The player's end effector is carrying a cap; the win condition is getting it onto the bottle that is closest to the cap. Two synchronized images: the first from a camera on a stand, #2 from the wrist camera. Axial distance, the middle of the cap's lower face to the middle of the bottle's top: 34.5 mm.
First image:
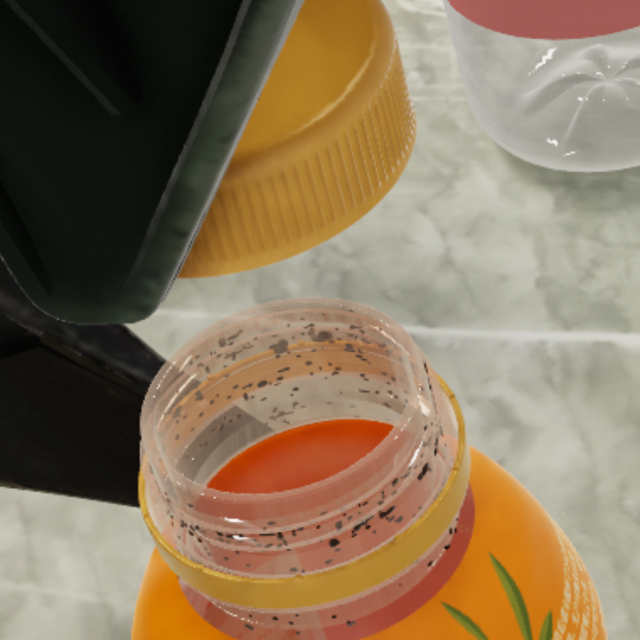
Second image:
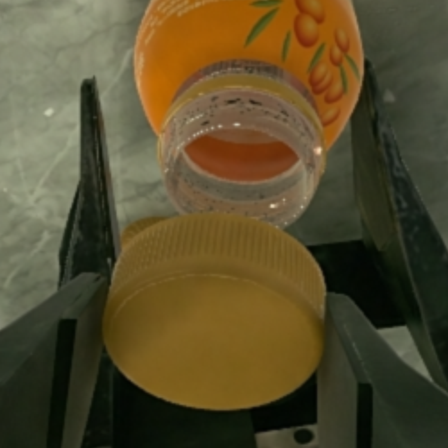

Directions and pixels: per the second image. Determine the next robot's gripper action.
Move the cap 2.2 mm to the right and 1.9 mm away from the viewer. Then push it straight on.

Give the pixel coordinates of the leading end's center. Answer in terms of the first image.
x=231, y=154

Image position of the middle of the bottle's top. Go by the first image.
x=280, y=394

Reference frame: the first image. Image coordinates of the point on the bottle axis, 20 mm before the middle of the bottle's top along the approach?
x=240, y=267

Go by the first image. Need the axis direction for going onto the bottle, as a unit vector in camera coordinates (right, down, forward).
[0.20, 0.72, 0.67]

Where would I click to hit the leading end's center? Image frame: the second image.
x=219, y=291

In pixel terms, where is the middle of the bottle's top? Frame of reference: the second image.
x=239, y=184

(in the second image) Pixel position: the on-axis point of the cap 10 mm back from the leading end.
x=214, y=333

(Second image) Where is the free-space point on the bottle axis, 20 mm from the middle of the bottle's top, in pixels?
x=234, y=246

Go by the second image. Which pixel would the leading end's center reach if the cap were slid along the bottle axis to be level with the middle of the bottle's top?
x=230, y=177

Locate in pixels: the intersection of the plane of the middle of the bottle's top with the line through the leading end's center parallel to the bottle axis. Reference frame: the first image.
x=301, y=383
